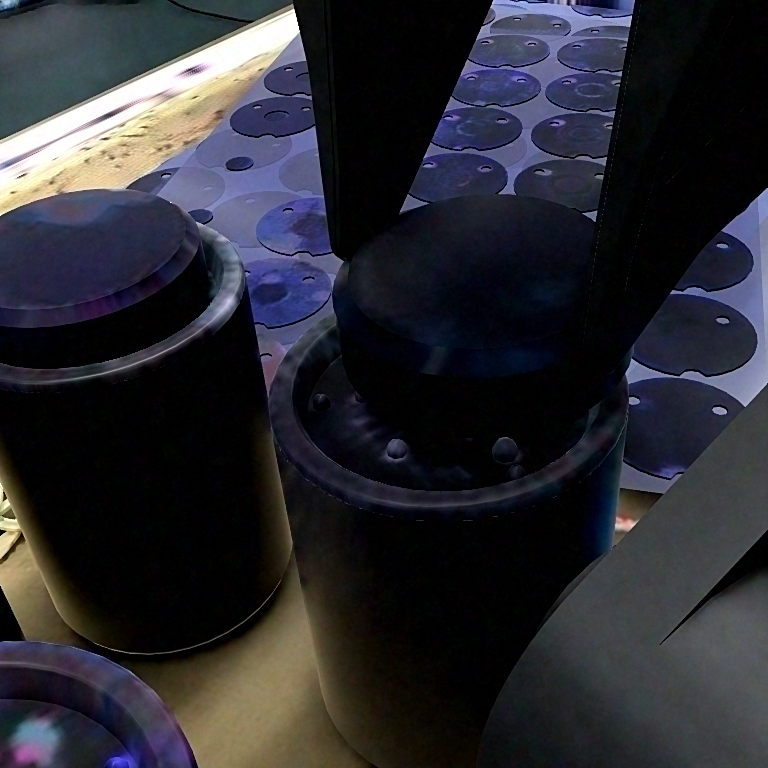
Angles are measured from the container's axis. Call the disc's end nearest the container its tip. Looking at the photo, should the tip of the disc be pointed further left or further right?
It should be pointed further left.

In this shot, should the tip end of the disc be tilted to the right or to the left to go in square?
It should be tilted to the left.

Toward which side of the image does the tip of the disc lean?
Right

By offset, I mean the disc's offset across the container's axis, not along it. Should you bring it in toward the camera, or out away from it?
In toward the camera

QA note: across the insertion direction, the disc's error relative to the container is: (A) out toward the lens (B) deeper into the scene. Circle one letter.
B

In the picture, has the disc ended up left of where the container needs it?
No

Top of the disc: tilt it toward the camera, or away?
Away
